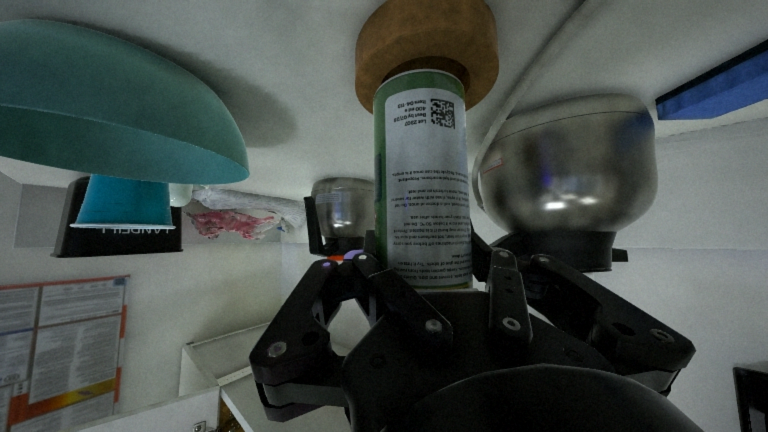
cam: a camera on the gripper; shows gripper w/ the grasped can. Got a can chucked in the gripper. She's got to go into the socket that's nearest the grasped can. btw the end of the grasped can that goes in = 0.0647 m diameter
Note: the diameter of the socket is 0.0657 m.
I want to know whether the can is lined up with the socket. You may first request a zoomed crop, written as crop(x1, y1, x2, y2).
crop(210, 0, 570, 360)
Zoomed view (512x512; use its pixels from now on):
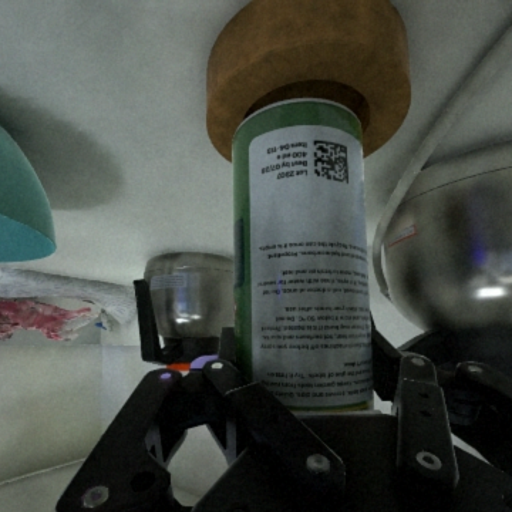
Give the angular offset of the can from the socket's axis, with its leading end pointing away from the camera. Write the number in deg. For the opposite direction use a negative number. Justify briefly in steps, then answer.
If it were straight, the can would be seen about 57° from end-on
It's seen about 58° from end-on
Its rear end leans 58 - 57 = 1° further from the camera, so its leading end points nearer to the camera
So: -1
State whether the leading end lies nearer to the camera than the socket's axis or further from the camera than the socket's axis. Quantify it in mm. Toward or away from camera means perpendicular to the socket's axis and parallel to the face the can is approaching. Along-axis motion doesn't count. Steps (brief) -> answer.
Leading end at (294, 141), socket at (303, 130)
Gap along the axis ≈ 7.6 mm
Pushed straight in, it lands at (294, 127)
Its miss has a component of 4.2 px nearer to the camera
Scale that way ≈ 1.24 px/mm
Offset = 4.2 / 1.24 = 3.4 mm
So: 3.4 mm nearer
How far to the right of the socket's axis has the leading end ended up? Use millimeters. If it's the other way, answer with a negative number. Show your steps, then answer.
Leading end at (294, 141), socket at (303, 130)
Gap along the axis ≈ 7.6 mm
Pushed straight in, it lands at (294, 127)
Its miss has a component of 8.6 px to the left
Scale that way ≈ 1.96 px/mm
Offset = 8.6 / 1.96 = 4.4 mm
So: -4.4
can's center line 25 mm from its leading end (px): (296, 188)
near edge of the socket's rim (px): (302, 80)
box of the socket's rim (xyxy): [240, 80, 370, 164]
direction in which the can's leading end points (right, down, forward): [-0.01, -1.00, 0.08]
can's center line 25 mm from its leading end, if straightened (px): (296, 187)
